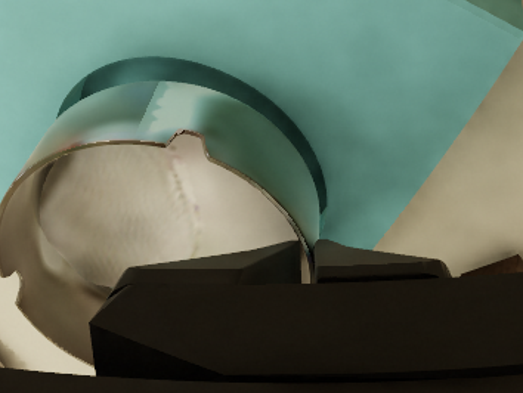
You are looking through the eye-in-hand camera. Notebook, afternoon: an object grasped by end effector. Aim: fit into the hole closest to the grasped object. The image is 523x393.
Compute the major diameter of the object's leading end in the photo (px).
288
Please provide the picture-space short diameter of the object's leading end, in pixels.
228
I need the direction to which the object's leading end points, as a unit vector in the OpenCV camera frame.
[0.25, -0.45, 0.86]
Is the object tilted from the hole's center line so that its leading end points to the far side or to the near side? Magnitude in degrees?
10 deg to the far side
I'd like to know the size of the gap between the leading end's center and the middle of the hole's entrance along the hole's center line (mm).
10.2
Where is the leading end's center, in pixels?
(171, 209)
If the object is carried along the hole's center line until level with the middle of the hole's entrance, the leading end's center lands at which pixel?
(184, 186)
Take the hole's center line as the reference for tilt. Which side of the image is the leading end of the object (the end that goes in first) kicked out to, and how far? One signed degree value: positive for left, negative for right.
7°
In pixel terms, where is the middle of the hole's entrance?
(182, 184)
